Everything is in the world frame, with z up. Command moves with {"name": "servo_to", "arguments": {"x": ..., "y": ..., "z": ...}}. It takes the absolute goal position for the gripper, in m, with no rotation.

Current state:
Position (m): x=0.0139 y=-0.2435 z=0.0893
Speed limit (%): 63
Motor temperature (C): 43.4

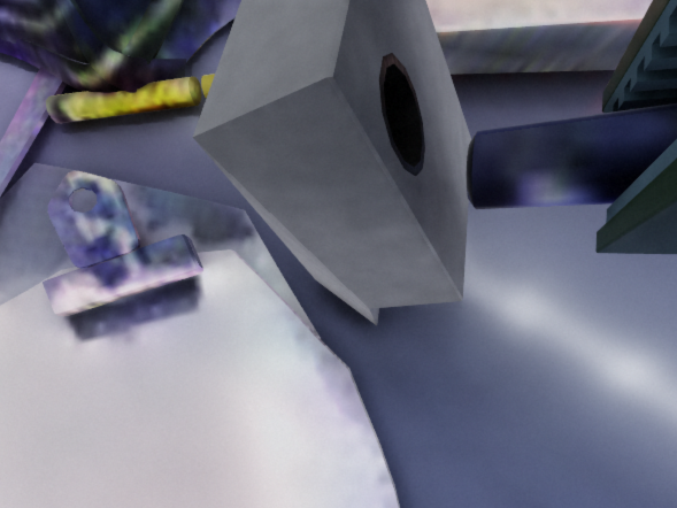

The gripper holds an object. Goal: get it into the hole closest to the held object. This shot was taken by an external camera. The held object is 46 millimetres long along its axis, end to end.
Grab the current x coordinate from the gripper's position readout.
0.0139 m
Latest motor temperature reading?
43.4 C
